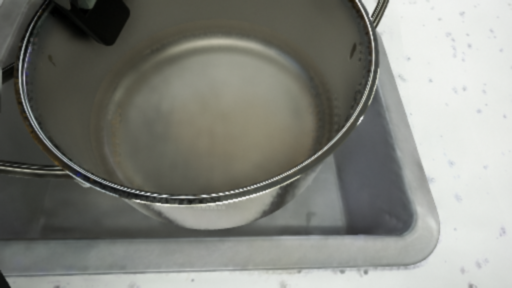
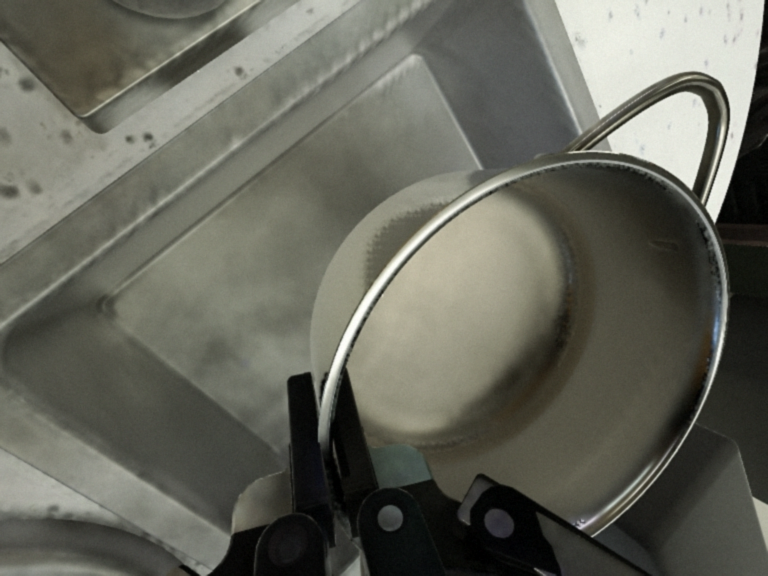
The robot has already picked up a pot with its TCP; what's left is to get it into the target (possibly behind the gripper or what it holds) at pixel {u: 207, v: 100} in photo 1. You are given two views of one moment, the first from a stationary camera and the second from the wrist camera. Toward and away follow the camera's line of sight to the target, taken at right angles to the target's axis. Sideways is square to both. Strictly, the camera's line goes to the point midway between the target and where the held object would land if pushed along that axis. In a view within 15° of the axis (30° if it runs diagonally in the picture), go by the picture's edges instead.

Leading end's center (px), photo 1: (217,121)
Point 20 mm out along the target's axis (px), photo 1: (208,78)
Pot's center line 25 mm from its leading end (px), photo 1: (212,93)
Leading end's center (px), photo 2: (450,319)
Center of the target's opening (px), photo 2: (406,290)
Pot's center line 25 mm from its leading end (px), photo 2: (483,344)
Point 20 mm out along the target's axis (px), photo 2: (431,301)
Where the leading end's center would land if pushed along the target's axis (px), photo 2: (440,314)
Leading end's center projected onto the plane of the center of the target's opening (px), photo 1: (216,129)
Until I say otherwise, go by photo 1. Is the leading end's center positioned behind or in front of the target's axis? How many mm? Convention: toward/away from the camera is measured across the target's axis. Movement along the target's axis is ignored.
19.1 mm in front
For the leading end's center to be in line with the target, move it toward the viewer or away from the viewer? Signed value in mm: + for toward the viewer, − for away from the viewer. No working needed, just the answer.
-19.1
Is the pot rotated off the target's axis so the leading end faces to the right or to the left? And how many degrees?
8.1 degrees right
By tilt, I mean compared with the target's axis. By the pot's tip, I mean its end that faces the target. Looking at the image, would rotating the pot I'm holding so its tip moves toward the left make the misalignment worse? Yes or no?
No
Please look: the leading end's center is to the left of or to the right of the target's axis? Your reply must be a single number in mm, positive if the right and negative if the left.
6.2
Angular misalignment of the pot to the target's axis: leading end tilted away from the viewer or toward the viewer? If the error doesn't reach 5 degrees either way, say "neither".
neither
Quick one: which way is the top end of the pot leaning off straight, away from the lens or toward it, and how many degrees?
Toward the lens, 1.8°
